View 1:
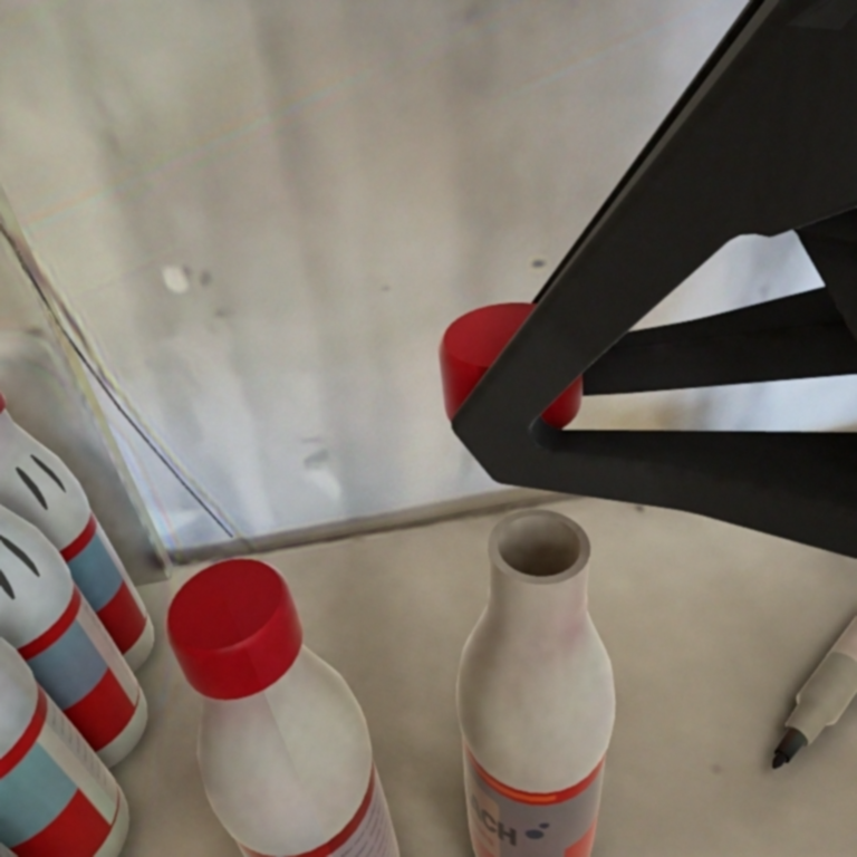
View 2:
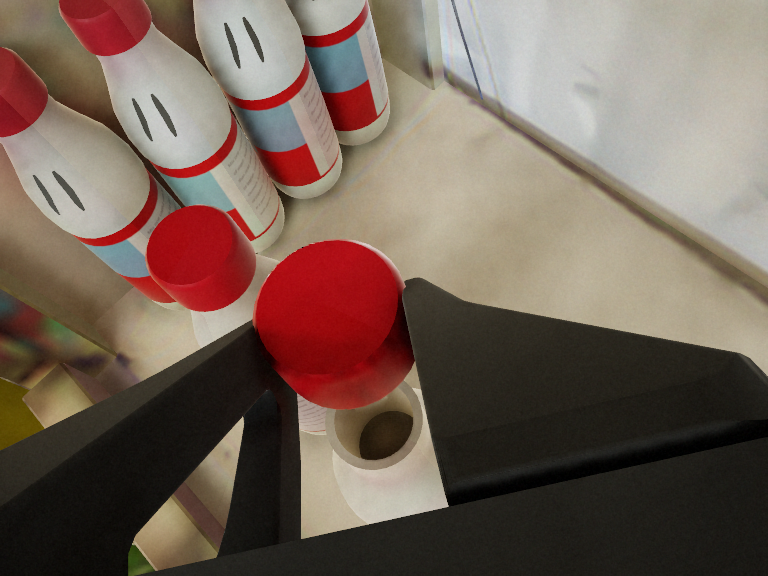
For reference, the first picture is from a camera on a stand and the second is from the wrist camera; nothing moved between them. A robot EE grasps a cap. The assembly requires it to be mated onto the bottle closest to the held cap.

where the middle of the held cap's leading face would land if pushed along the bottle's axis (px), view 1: [512, 529]
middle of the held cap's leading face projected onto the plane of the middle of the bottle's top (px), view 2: [378, 388]

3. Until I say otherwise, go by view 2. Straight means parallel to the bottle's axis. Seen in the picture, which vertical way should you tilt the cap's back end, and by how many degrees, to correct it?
Down, 2°
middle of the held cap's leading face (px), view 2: [348, 337]
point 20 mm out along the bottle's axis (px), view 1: [540, 471]
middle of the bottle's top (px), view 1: [538, 544]

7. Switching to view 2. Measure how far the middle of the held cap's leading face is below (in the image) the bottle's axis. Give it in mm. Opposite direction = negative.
-6.7
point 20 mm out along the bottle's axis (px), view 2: [356, 396]
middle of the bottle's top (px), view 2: [373, 419]
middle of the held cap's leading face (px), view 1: [512, 400]

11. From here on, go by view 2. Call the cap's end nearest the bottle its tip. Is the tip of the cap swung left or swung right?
It's swung right.

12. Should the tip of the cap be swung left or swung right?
It should be swung left.
